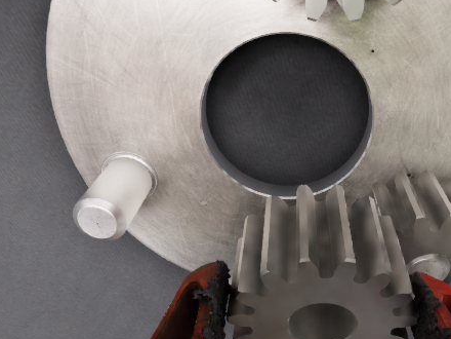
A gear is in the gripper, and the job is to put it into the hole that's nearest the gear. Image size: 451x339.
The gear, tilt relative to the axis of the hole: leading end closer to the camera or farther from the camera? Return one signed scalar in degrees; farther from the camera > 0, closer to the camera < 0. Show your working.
If it were straight, the gear would be seen about 39° from end-on
It's seen about 44° from end-on
Its tail end leans 44 - 39 = 5° farther from the camera, so its leading end points closer to the camera
So: -5
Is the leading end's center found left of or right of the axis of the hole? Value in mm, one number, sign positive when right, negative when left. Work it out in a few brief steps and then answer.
Leading end at (316, 247), hole at (286, 124)
Gap along the axis ≈ 27.5 mm
Pushed straight in, it lands at (313, 194)
Its miss has a component of 26.5 px right
Scale that way ≈ 3.21 px/mm
Offset = 26.5 / 3.21 = 8.3 mm
So: 8.3
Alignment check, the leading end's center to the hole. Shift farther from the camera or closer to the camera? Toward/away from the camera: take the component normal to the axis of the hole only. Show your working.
Leading end at (316, 247), hole at (286, 124)
Gap along the axis ≈ 27.5 mm
Pushed straight in, it lands at (313, 194)
Its miss has a component of 69.7 px farther from the camera
Scale that way ≈ 2.89 px/mm
Offset = 69.7 / 2.89 = 24.1 mm
So: Closer
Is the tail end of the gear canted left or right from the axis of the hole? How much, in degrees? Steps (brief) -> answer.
Leading end at (316, 247)
20 mm back along its center line: (320, 307)
If it were straight, that would be at (320, 302)
The difference has a component of 0.8 px right
At about 4.34 px/mm, that's 0.8 / 4.34 = 0.2 mm
Its tail end leans asin(0.2 / 20) = 1° that way, so its leading end points left
So: 1° right
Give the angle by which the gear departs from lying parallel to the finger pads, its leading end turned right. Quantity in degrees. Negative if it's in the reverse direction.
0
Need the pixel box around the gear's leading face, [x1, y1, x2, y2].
[238, 183, 396, 297]
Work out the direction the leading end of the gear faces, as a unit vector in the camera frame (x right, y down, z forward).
[0.01, -0.61, 0.79]
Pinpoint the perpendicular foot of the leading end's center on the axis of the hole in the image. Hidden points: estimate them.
(283, 168)
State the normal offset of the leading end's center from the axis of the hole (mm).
25.5
